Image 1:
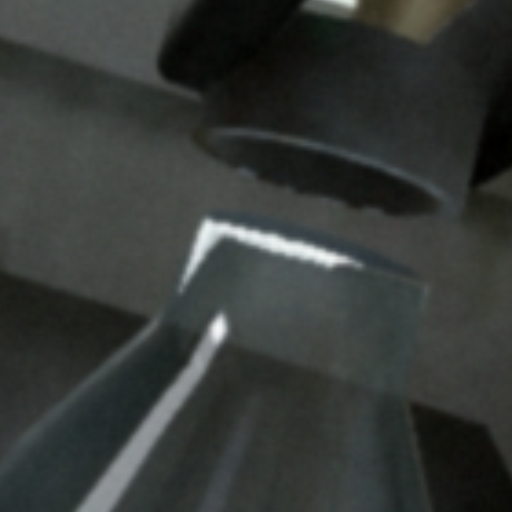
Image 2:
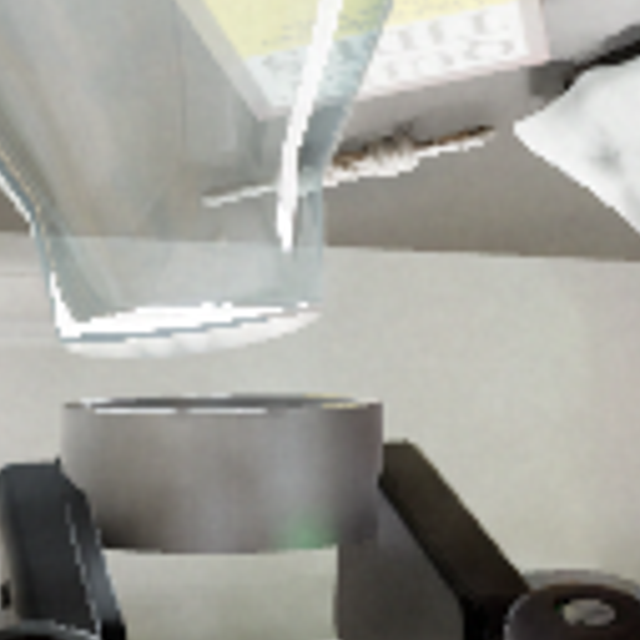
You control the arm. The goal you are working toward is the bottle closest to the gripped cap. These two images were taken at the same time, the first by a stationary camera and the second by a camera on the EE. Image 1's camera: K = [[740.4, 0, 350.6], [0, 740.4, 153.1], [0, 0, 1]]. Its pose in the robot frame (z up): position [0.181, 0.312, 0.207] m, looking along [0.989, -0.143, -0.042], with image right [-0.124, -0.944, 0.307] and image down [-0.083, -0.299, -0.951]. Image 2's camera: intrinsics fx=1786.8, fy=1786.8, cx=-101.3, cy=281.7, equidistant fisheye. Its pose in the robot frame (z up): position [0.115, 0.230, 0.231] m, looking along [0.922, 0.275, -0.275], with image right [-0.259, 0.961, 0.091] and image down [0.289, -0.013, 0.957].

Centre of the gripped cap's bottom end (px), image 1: (325,178)
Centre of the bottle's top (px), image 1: (317,248)
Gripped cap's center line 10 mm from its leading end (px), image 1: (350,92)
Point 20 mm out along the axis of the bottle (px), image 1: (374,71)
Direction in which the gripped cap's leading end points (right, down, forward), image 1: [-0.26, 0.94, -0.22]
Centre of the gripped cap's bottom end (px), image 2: (221,402)
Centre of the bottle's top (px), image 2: (193,324)
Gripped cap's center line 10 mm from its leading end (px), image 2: (222,511)
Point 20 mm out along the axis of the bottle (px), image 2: (220,538)
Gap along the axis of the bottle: 7.6 mm
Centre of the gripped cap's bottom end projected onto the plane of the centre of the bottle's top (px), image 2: (210,322)
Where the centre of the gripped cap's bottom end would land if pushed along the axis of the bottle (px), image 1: (304,245)
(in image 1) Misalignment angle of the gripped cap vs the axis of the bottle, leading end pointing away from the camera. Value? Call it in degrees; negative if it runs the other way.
-15
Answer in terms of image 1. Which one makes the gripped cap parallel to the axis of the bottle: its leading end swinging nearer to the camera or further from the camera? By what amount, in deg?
Further, 15°
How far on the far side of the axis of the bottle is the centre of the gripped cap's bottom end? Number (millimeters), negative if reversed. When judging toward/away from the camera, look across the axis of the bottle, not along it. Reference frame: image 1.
-0.7
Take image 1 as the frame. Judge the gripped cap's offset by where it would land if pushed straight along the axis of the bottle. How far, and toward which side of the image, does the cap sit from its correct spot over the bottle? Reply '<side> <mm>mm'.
left 1.5mm
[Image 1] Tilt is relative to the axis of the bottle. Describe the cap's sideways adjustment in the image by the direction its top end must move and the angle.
Right, 2°
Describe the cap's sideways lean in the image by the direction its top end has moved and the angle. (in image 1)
Left, 2°
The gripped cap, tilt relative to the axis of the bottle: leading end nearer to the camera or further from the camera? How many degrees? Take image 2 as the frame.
Nearer, 14°
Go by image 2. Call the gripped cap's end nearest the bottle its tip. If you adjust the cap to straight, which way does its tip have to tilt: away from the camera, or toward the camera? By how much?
Away from the camera, 14 degrees
